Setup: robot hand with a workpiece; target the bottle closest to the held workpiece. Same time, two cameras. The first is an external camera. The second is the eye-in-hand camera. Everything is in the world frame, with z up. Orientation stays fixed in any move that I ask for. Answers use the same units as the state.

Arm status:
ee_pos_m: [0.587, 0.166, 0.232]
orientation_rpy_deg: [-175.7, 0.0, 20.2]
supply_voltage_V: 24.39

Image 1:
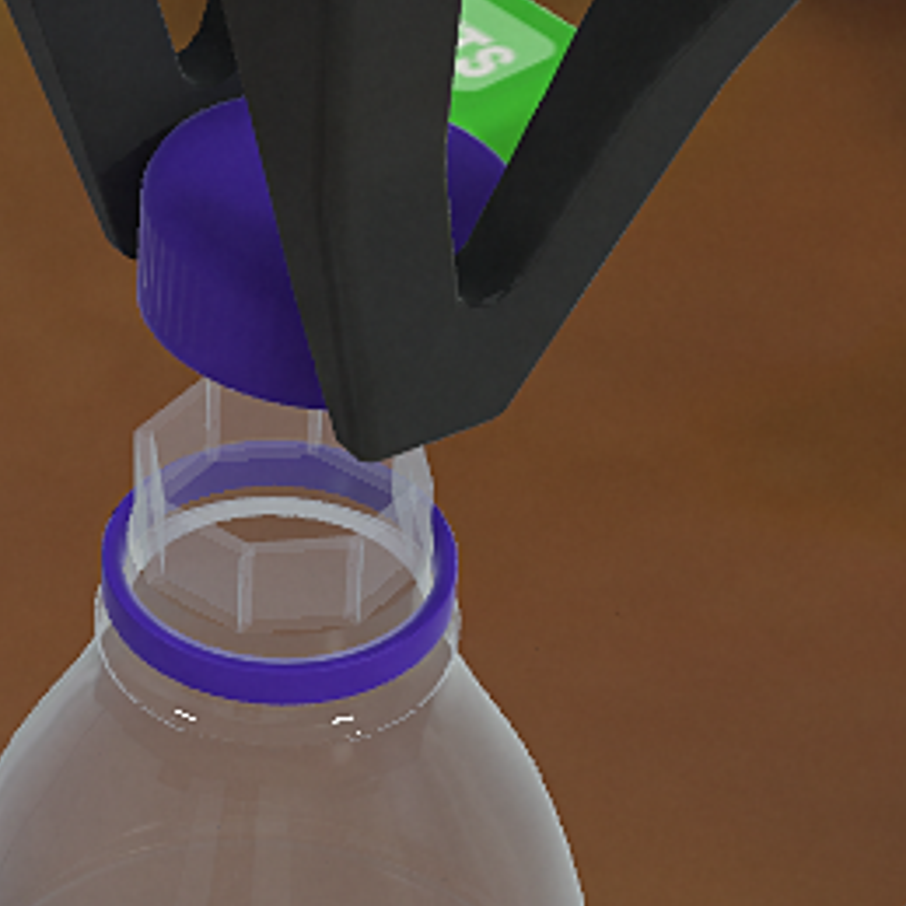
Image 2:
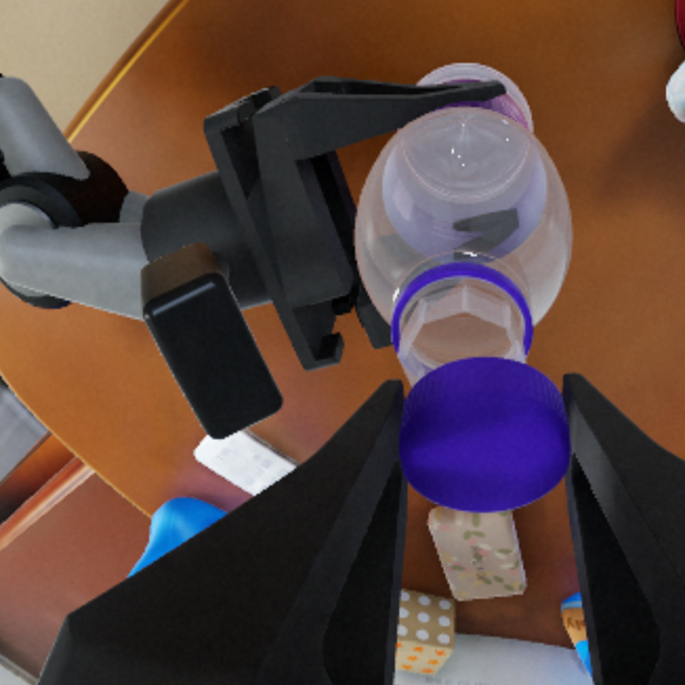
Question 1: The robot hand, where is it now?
[0.587, 0.166, 0.232]
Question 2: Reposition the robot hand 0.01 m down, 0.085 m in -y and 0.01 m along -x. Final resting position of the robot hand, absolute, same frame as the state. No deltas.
[0.577, 0.081, 0.222]
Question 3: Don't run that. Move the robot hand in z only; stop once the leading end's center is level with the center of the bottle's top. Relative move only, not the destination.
[0.000, 0.000, -0.010]
